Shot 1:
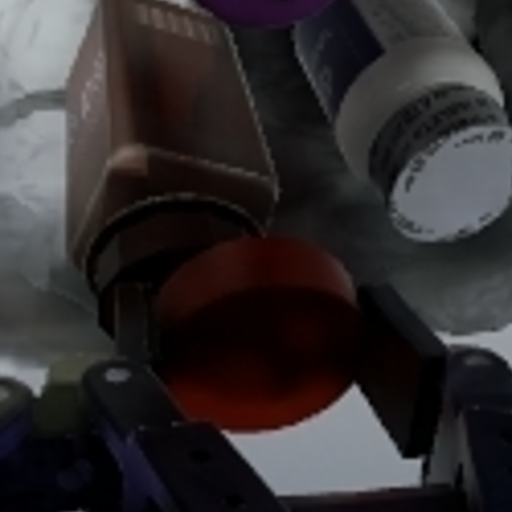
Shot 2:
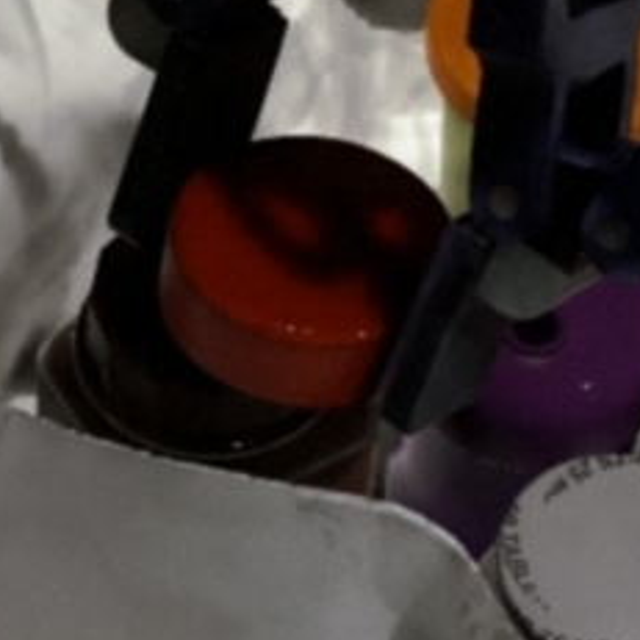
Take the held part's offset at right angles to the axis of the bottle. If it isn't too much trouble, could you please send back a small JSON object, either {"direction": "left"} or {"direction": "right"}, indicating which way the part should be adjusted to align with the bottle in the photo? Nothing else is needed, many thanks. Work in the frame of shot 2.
{"direction": "left"}
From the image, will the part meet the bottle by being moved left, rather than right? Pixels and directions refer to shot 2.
Yes
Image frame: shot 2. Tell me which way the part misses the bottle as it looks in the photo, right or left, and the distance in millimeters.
Right, 13.8 millimeters
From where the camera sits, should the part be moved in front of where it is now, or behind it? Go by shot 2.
behind
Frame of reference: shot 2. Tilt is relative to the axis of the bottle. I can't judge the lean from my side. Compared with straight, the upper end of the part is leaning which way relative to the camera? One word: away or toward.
away
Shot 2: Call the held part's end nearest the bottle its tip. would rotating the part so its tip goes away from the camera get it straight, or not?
yes
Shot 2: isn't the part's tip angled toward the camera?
yes
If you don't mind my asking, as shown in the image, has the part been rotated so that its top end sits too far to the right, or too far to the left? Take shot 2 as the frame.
Its top end sits 3° too far to the right.
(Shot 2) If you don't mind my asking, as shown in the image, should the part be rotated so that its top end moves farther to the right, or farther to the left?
Its top end should move 3° farther to the left.
